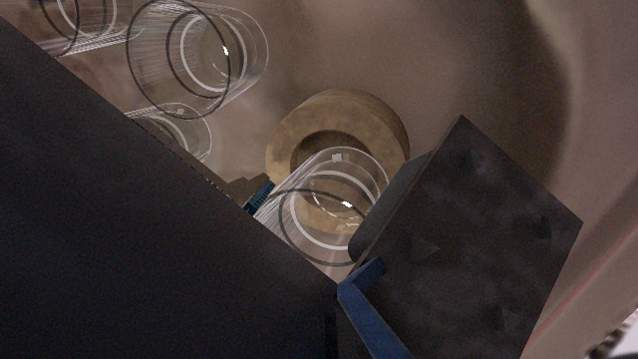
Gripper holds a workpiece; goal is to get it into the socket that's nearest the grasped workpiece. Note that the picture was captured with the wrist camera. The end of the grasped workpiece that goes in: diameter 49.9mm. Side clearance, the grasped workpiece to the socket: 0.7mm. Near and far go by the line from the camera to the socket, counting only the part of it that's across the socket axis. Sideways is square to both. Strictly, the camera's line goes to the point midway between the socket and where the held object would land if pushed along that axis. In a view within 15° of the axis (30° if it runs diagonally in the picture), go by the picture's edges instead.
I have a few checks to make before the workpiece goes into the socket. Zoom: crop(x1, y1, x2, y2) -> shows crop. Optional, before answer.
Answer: crop(280, 70, 510, 300)
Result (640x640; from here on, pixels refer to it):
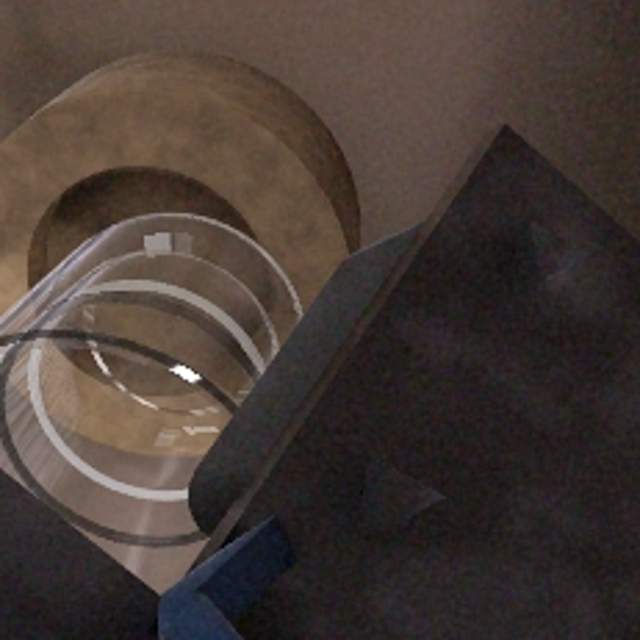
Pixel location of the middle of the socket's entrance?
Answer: (145, 287)
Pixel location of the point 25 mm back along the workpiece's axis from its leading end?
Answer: (148, 392)
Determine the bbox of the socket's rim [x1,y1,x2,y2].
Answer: [27, 166, 271, 396]
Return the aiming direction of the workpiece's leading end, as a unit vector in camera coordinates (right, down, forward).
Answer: [0.27, -0.41, 0.87]
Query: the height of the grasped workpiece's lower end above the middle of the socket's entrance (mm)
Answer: 16.3 mm
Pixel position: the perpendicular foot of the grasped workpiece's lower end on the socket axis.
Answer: (125, 321)
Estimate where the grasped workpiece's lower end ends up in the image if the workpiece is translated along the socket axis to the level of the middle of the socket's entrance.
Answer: (196, 292)
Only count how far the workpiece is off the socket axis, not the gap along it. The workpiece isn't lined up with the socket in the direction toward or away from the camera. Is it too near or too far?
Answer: Too near
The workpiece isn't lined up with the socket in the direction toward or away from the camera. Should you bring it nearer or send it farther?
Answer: Farther
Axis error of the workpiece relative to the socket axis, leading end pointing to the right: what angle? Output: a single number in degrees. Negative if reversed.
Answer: 0
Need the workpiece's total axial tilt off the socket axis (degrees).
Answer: 0 degrees
